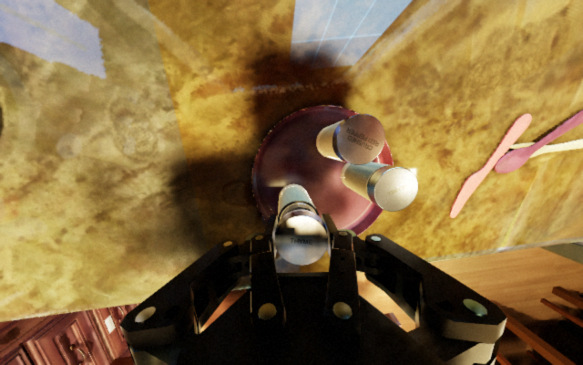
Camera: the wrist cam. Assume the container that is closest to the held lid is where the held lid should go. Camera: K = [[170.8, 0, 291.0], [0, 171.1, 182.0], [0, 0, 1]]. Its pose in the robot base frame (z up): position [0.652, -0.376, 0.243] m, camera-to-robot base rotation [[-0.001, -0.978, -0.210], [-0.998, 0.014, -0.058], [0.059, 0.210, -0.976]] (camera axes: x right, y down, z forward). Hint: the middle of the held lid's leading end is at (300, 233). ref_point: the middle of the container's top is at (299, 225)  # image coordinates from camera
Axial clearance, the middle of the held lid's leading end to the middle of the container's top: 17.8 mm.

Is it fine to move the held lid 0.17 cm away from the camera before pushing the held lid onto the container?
Not yet. Tilt the held lid's tail end 5° right and 2° away from the camera, pivoting on its leading end. Then make that move, and guide it straight on.
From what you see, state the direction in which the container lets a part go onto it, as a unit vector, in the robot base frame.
[0.00, 0.00, -1.00]
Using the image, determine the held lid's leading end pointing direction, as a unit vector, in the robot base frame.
[-0.02, -0.09, -1.00]
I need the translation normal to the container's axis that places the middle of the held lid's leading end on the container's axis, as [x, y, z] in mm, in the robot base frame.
[-1.5, -0.9, 0.0]
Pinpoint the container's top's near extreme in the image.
(295, 207)
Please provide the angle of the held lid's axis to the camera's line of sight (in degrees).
28
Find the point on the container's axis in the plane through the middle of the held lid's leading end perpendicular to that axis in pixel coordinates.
(301, 234)
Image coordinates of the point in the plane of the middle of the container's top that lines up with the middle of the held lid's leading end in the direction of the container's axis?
(298, 224)
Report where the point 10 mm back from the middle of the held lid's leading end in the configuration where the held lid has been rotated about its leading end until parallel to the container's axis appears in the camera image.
(302, 239)
